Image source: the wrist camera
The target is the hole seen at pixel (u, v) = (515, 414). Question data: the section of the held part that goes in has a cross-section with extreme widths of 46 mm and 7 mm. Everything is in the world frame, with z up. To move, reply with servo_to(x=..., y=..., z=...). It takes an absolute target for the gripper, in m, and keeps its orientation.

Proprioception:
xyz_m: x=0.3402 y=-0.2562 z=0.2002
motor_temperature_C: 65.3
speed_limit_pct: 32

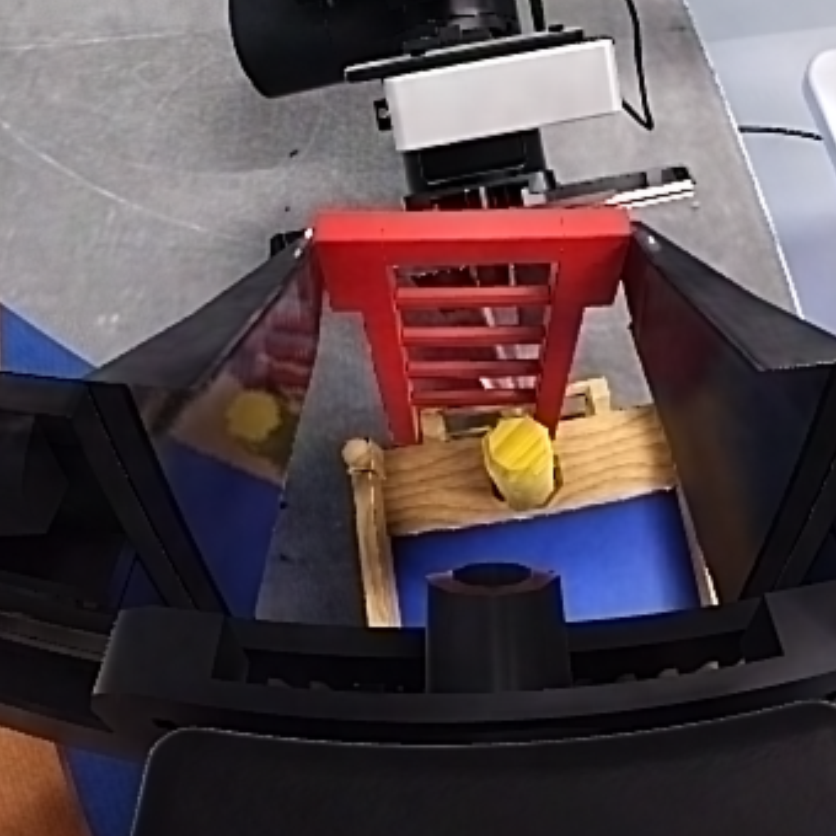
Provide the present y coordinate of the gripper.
-0.2562
